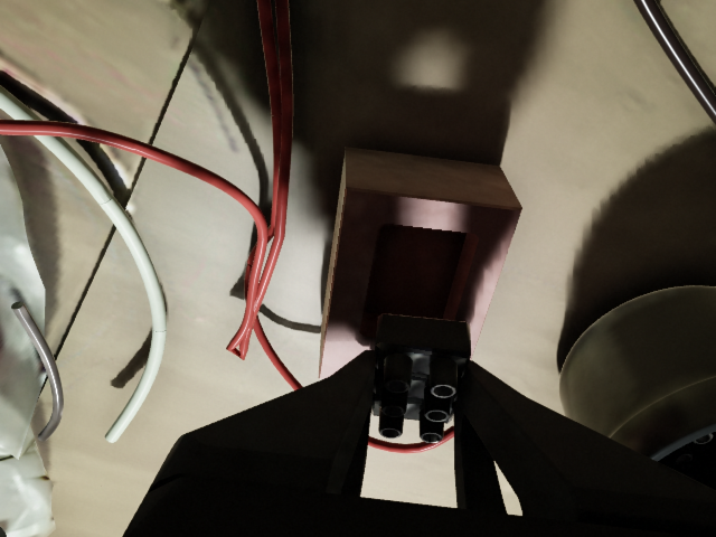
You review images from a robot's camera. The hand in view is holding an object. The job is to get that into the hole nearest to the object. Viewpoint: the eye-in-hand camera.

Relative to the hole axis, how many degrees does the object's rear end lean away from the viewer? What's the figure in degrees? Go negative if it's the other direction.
11

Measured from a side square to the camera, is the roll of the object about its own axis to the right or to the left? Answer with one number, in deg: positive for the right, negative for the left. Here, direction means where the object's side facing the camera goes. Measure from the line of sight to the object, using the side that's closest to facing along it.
5

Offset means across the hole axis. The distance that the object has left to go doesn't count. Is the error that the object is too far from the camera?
Yes

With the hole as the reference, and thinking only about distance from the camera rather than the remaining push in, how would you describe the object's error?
Further from the camera than the target

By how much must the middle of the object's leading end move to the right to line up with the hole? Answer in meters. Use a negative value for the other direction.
0.0021

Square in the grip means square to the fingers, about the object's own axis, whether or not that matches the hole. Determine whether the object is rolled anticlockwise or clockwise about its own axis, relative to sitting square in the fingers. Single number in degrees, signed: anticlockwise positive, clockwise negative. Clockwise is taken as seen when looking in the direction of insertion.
0

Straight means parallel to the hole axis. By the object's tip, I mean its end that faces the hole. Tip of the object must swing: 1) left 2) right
1

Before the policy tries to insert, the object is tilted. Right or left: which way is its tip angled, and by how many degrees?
Right, 9 degrees

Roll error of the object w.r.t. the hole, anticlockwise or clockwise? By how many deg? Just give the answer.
anticlockwise, 6 degrees

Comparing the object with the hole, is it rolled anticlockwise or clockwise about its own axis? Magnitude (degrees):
anticlockwise, 6 degrees

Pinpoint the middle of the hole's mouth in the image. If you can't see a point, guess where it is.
(416, 288)

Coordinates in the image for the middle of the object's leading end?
(417, 353)

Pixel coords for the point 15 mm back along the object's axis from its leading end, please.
(415, 407)

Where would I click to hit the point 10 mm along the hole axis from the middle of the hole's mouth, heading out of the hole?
(420, 314)

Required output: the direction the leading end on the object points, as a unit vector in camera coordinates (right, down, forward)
[0.10, -0.72, 0.68]

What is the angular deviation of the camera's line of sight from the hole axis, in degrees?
37 degrees

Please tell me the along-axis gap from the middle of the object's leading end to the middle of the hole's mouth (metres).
0.0058 m

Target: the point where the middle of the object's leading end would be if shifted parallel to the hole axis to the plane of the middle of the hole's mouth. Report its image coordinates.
(415, 338)
